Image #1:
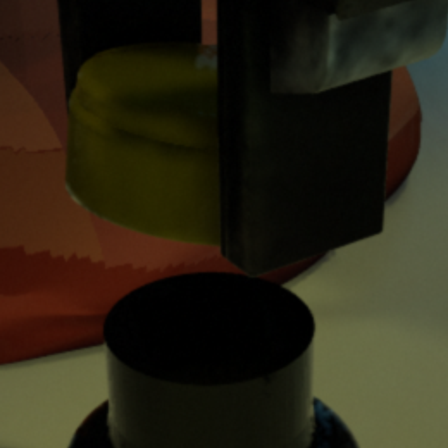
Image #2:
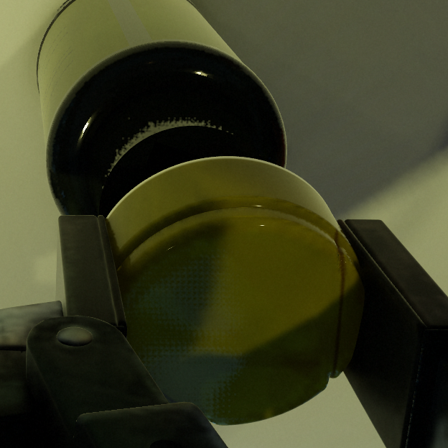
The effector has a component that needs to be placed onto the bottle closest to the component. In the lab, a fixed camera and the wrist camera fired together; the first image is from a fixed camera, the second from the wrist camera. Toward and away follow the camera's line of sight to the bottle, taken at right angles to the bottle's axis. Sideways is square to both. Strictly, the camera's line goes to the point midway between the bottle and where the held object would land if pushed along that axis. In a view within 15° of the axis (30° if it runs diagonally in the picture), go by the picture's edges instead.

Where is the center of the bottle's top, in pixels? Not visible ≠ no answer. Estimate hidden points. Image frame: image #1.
[207, 325]
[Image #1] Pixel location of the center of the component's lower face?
[200, 191]
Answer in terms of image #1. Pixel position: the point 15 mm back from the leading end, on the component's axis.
[214, 92]
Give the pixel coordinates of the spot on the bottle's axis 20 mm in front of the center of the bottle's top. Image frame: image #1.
[204, 211]
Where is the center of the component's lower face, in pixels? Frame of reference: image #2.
[214, 262]
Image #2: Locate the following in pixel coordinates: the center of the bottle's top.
[187, 210]
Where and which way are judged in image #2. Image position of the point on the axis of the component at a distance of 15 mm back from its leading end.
[232, 323]
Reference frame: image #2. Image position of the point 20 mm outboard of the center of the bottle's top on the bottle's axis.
[207, 256]
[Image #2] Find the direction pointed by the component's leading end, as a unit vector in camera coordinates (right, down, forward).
[-0.01, -0.49, 0.87]
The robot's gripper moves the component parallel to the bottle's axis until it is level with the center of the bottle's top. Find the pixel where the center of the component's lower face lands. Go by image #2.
[190, 208]
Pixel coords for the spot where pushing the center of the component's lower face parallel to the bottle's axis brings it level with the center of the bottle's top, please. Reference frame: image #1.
[203, 324]
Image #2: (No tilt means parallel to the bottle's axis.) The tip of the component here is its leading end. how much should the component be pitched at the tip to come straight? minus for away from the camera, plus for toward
-10°
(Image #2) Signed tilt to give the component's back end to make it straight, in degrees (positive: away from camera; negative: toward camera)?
-10°
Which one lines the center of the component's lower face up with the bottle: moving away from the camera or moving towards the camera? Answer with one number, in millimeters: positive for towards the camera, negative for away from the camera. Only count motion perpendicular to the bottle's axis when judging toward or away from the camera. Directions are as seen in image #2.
-0.2
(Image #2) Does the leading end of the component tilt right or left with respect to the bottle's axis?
Right
